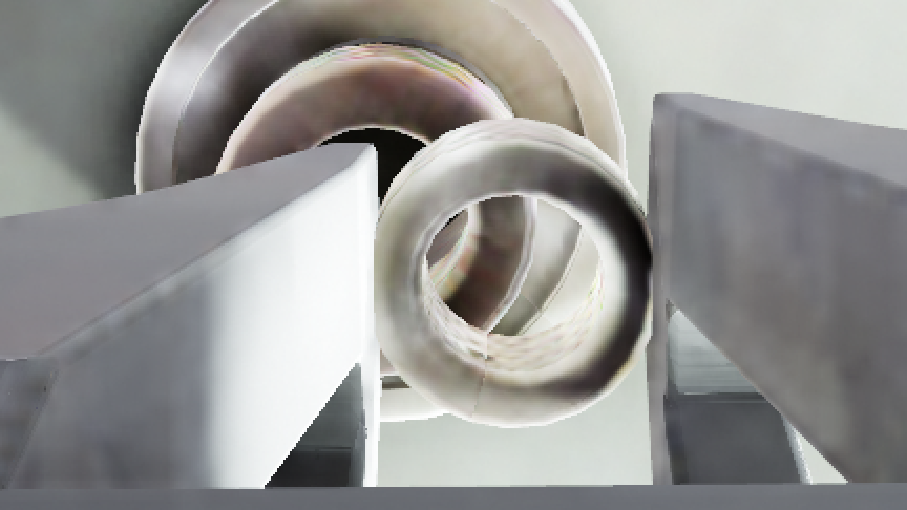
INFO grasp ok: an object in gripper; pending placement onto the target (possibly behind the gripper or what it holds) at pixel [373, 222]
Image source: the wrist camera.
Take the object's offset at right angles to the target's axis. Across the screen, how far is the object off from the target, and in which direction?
8.0 mm to the right

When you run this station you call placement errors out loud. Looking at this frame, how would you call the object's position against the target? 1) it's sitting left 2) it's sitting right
2

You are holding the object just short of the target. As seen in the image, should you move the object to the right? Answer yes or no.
No

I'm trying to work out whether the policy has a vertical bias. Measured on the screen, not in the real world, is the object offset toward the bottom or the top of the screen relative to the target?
Bottom
